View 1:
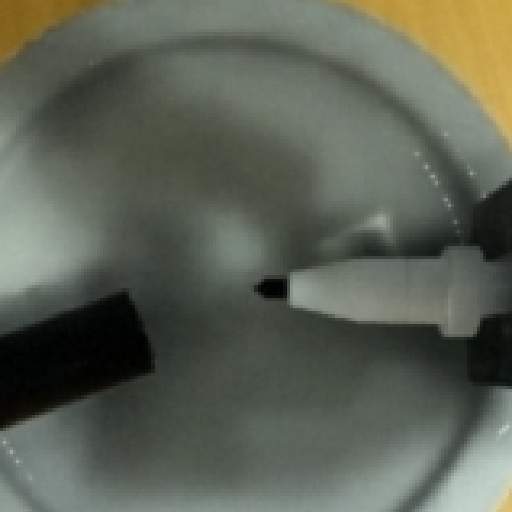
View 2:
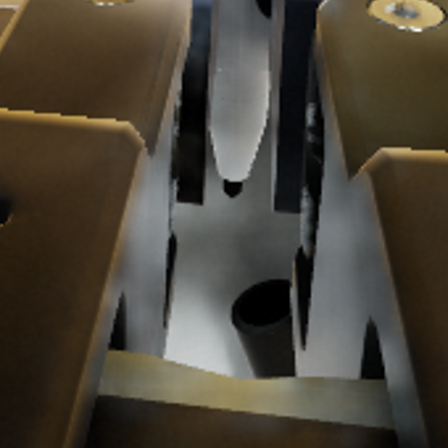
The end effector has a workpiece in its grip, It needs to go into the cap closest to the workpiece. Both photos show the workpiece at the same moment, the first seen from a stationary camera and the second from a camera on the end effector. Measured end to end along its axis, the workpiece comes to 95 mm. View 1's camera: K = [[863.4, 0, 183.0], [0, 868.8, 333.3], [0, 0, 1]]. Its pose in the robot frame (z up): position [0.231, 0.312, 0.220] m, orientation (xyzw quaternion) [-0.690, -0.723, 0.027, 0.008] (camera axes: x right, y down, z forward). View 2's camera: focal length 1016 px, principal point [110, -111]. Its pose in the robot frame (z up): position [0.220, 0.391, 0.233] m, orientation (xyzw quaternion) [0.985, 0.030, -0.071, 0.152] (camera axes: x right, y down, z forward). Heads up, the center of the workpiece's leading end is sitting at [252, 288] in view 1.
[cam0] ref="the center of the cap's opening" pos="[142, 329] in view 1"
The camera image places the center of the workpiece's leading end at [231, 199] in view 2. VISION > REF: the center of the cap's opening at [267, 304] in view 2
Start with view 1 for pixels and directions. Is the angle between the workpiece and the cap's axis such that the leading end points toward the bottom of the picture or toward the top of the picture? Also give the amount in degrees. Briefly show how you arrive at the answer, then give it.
Leading end at [252, 288]
20 mm back along its center line: [433, 291]
If it were straight, that would be at [417, 225]
The difference has a component of 65.8 px toward the bottom of the picture
At about 8.97 px/mm, that's 65.8 / 8.97 = 7.3 mm
Its rear end leans asin(7.3 / 20) = 21° that way, so its leading end points toward the top of the picture
Answer: 21° up
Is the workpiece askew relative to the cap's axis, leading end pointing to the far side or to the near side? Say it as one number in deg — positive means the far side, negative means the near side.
8
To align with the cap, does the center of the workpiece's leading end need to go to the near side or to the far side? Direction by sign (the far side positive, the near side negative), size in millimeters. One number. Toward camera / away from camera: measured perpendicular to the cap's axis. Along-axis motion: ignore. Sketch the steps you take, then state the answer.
View 1: leading end at [252, 288], cap at [142, 329]
View 2: leading end at [231, 199], cap at [267, 304]
Let g be the gap along the axis, d the offset away from view 1's camera, and s the offset downward in view 1
s ≈ 0.0 mm
In view 1 it looks 13.3 mm out along the axis: 1.0 g + 0.04 d = 13.3
In view 2 it looks 12.7 mm out along the axis: 0.81 g + 0.58 d - 0.1 s = 12.7
Solving: g = 13.2 mm, d = 3.5 mm
Answer: -3.5
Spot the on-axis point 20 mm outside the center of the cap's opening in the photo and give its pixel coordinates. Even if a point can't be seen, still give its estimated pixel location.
[314, 264]
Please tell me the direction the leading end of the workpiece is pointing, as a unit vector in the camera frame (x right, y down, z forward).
[-0.99, -0.02, 0.11]
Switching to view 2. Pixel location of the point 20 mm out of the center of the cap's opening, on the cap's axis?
[213, 167]
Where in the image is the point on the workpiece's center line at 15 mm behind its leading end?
[238, 96]
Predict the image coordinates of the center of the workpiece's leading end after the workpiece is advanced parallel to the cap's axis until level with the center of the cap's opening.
[265, 286]
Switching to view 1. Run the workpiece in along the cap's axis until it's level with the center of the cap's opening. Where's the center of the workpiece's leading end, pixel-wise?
[144, 329]
